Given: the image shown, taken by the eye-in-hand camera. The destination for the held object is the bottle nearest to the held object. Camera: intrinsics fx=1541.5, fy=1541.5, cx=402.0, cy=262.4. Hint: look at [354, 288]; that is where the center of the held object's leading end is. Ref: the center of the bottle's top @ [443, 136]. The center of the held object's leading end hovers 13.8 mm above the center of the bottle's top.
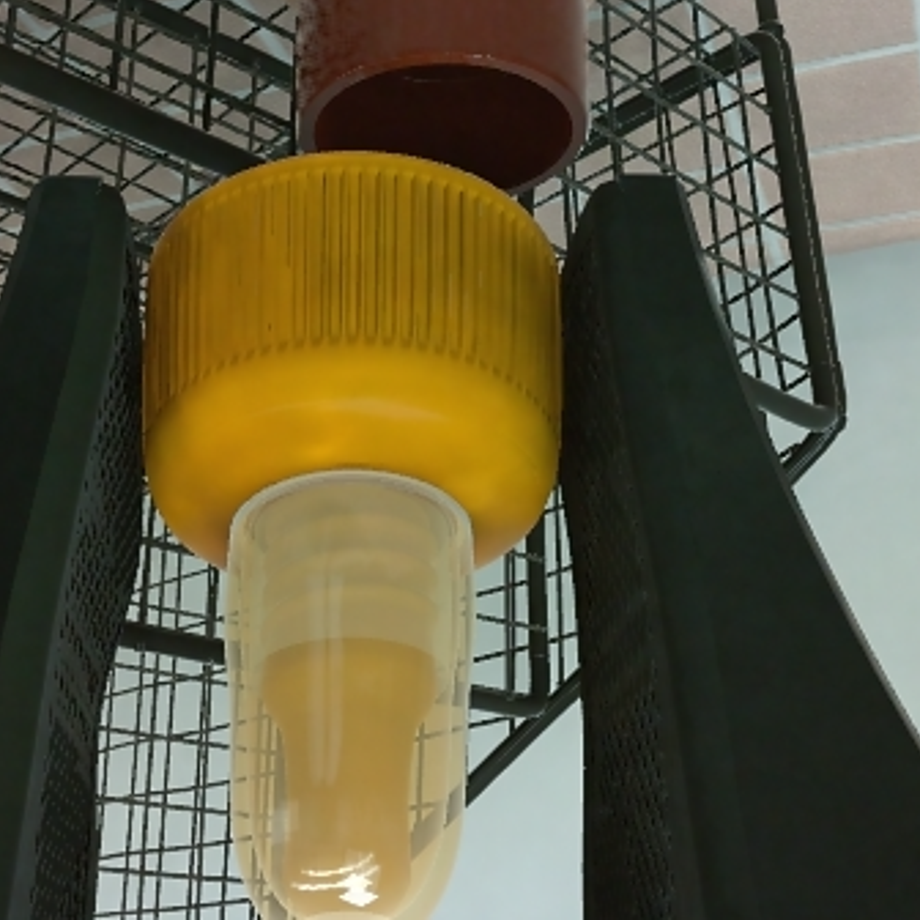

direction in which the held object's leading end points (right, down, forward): [-0.02, -0.77, 0.63]
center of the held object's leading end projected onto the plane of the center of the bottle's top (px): [355, 139]
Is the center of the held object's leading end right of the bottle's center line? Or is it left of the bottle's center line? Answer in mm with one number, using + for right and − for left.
-7.3
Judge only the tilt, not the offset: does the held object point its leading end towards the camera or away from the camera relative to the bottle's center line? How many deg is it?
12° away
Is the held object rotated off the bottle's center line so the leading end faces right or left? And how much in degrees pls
1° left
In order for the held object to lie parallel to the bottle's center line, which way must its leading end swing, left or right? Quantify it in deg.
1° right
